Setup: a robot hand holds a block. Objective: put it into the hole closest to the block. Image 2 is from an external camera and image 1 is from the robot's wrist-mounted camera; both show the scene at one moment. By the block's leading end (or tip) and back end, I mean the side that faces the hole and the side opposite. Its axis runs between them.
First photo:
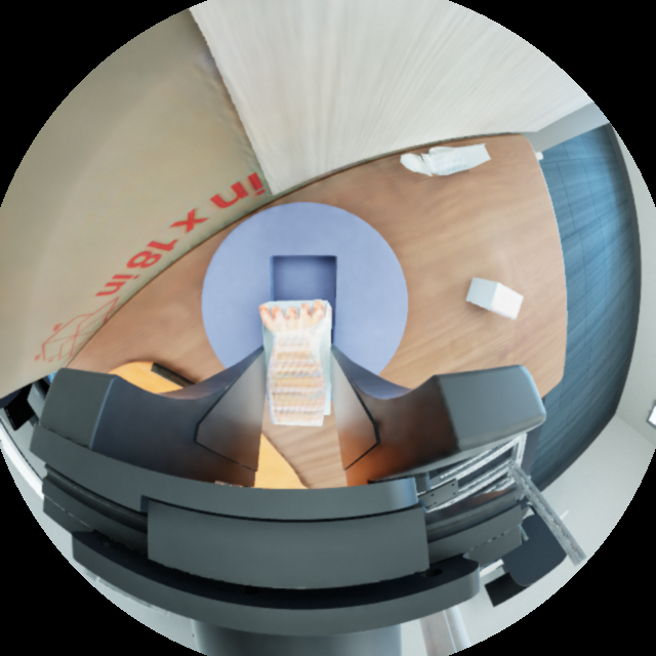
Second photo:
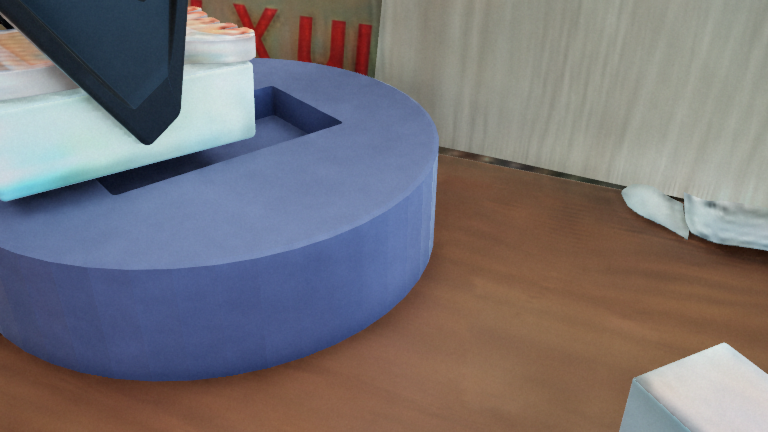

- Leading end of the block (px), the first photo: (299, 353)
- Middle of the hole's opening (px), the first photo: (303, 313)
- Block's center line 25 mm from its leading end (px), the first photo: (297, 369)
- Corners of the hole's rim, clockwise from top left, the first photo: (269, 255), (337, 255), (334, 364), (274, 364)
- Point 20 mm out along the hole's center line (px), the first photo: (302, 322)
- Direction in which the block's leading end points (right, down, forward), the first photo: [-0.08, -0.25, 0.96]
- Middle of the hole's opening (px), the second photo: (205, 131)
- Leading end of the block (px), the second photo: (114, 142)
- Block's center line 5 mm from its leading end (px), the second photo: (111, 125)
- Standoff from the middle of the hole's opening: 3.0 mm
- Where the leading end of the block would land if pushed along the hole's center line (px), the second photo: (116, 152)
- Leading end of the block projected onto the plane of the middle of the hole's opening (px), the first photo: (299, 351)

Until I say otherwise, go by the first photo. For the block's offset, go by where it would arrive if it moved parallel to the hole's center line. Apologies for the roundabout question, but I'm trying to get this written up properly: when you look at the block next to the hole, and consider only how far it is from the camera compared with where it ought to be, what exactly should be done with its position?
Move it closer to the camera

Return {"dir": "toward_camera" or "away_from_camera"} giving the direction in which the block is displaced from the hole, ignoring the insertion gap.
{"dir": "away_from_camera"}

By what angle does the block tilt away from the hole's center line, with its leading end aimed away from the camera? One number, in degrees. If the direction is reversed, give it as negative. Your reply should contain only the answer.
+3
